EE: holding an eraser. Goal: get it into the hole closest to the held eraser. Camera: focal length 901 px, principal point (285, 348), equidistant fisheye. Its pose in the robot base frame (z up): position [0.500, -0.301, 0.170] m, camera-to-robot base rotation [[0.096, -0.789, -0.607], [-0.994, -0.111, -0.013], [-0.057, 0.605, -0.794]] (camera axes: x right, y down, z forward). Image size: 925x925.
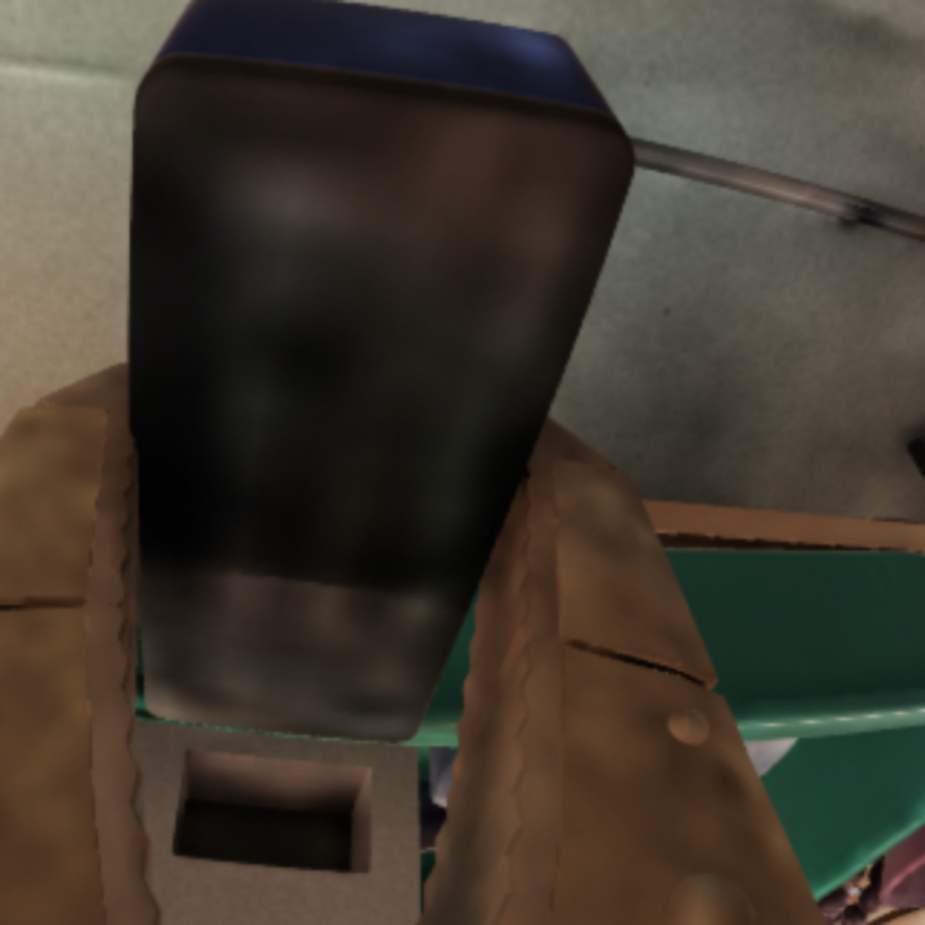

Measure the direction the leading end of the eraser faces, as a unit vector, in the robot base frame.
[-1.00, 0.00, -0.01]
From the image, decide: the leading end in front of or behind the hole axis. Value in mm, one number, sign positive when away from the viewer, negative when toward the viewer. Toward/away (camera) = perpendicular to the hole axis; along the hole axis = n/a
-2
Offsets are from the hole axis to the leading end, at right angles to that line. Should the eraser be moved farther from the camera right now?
Yes
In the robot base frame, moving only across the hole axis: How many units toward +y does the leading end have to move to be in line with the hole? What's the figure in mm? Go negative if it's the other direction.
-5
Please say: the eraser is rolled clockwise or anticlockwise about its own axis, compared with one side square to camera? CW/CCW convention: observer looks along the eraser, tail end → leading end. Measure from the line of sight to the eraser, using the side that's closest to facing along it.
anticlockwise
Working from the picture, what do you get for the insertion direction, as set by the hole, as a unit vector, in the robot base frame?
[-1.00, 0.00, 0.00]
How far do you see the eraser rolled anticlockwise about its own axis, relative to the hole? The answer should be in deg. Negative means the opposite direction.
-0.2
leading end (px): (285, 666)
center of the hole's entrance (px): (275, 811)
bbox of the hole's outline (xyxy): [170, 748, 371, 873]
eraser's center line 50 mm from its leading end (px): (316, 496)
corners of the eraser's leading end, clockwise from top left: (175, 588), (404, 613), (406, 747), (150, 720)
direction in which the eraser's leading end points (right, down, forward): [-0.10, 0.78, 0.61]
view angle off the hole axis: 23.5°
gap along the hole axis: 76 mm
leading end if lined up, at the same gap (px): (309, 663)
